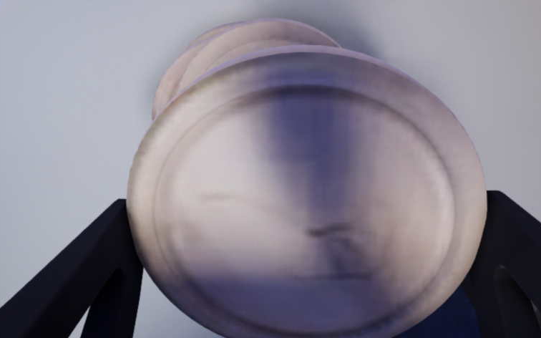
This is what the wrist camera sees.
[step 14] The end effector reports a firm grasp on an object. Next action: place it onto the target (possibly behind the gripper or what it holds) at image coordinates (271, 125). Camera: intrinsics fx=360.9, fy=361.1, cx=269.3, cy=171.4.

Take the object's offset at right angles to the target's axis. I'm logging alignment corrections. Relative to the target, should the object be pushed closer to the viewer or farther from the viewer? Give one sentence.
It should be pushed farther from the viewer.
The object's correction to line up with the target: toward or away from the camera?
Away
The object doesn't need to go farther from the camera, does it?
Yes, it does.
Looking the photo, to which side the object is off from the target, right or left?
Right
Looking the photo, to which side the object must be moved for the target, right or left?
Left
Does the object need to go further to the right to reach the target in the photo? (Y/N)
N
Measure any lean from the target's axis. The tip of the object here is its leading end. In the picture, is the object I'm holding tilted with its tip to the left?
No
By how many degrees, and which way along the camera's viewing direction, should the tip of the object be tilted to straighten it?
4° toward the camera
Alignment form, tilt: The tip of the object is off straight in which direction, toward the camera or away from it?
The tip is off straight by 4° away from the camera.
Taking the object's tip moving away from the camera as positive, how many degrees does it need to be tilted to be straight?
-4°
